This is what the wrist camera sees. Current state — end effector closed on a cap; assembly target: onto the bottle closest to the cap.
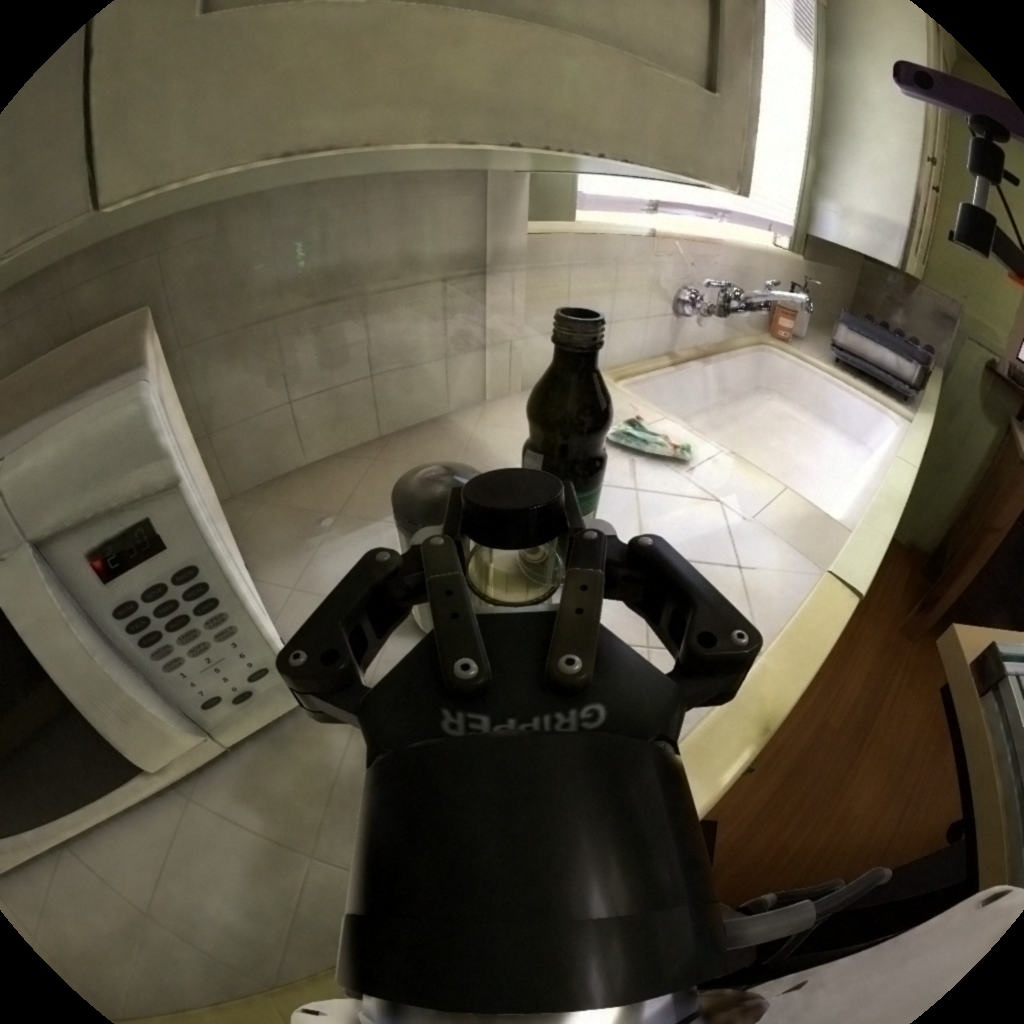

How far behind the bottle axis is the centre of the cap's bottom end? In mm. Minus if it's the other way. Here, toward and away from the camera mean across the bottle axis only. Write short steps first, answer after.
Lower end at [514, 522], bottle at [514, 544]
Gap along the axis ≈ 12.0 mm
Pushed straight on, it lands at [513, 544]
Its miss has a component of 0.1 px away from the viewer
Scale that way ≈ 1.71 px/mm
Offset = 0.1 / 1.71 = 0.1 mm
=> 0.1

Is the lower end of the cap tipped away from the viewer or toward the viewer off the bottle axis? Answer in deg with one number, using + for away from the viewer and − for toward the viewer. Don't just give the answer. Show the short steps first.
If it were straight, the cap would be seen about 47° from end-on
It's seen about 61° from end-on
Its top leans 61 - 47 = 14° away from the viewer, so its lower end points toward the viewer
=> -14

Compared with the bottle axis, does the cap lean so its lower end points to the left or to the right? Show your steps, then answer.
Lower end at [514, 522]
10 mm back along its center line: [513, 500]
If it were straight, that would be at [515, 503]
The difference has a component of 1.9 px to the left
At about 2.6 px/mm, that's 1.9 / 2.6 = 0.7 mm
Its top leans asin(0.7 / 10) = 4° that way, so its lower end points to the right
=> right
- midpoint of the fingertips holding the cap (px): [513, 501]
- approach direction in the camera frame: [-0.03, 0.75, 0.66]
